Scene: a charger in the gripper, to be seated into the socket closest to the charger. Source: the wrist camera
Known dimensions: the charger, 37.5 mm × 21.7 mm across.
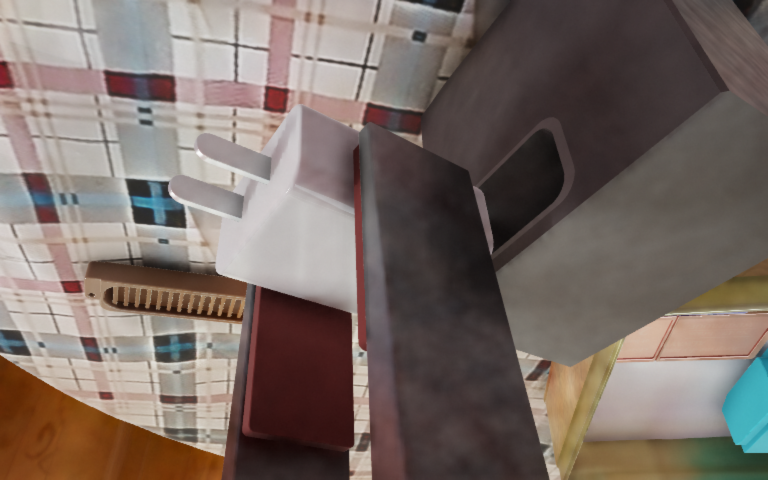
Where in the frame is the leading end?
(435, 259)
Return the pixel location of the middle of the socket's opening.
(501, 203)
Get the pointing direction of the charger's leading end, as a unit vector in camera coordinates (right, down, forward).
[0.82, 0.31, 0.49]
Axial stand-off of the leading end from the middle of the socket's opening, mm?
11.8 mm
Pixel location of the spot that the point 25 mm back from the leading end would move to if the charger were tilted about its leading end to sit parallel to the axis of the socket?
(340, 224)
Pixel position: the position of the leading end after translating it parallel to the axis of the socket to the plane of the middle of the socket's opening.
(475, 274)
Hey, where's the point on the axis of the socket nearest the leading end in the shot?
(462, 186)
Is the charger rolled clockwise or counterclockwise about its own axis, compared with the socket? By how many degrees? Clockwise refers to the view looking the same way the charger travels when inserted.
1° clockwise
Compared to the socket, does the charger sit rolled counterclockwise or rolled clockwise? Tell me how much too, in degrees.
1° clockwise
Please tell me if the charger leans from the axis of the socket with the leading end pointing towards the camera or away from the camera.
away
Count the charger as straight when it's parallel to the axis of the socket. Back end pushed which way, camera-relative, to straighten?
Away from the camera.
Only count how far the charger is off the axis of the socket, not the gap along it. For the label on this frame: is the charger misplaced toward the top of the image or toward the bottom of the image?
Bottom
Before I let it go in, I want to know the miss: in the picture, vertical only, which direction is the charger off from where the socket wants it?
Down
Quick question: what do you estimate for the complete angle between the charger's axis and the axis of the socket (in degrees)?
6
